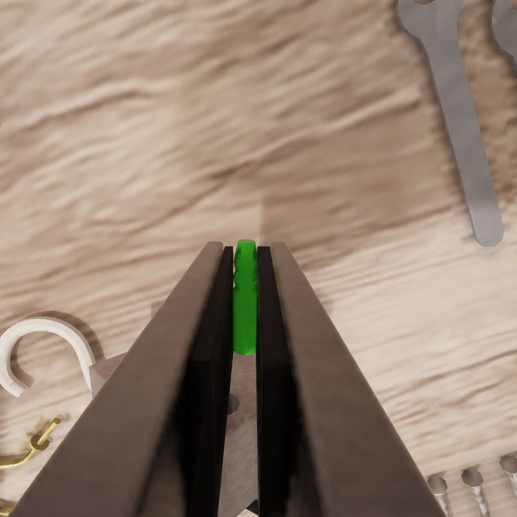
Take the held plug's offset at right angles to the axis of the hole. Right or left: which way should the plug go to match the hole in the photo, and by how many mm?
Left, 6.1 mm
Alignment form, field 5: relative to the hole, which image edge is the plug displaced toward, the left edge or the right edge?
Right edge
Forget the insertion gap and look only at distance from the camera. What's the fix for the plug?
Move it toward the camera.
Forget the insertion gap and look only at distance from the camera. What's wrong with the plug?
Too far from the camera.
